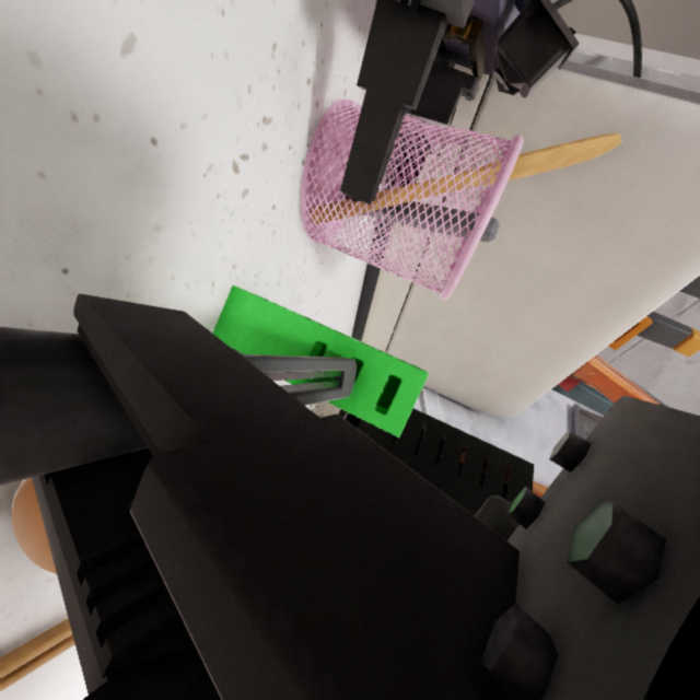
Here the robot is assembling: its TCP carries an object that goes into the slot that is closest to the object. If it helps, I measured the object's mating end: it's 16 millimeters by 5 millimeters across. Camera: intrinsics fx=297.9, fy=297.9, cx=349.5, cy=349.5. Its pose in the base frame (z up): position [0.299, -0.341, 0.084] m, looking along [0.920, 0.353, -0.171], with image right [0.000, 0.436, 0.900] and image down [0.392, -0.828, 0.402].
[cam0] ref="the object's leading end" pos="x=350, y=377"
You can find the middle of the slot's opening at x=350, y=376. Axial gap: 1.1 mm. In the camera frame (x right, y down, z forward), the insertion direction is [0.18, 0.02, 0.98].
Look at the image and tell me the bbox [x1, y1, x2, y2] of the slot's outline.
[336, 356, 364, 397]

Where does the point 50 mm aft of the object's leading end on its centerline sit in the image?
x=259, y=384

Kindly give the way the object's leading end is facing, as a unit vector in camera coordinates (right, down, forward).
[0.50, 0.04, 0.86]

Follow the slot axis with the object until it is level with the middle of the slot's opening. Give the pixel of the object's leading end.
x=350, y=377

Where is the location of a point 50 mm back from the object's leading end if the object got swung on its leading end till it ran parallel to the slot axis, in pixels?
x=315, y=391

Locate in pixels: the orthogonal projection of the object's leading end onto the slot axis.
x=349, y=377

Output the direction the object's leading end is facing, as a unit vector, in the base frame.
[0.81, 0.49, 0.32]

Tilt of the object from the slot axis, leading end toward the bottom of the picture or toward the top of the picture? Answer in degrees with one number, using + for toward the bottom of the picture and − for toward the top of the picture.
1

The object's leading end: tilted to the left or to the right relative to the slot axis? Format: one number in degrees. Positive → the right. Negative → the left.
20

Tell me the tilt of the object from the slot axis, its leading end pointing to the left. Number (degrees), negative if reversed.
-20

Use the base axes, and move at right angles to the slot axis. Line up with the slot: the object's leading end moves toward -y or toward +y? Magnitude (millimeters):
-y, 0.1 mm

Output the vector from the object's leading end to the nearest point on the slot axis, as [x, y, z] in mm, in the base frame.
[0.0, -0.1, -0.3]

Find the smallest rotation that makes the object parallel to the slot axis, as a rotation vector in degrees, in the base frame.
[-8, 17, -7]

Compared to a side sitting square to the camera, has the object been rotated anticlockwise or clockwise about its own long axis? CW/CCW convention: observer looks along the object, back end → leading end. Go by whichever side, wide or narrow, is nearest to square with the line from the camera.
Clockwise

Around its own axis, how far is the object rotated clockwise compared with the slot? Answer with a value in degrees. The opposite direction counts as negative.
-14

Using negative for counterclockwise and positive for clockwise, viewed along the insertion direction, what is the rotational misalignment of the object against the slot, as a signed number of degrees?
-14°
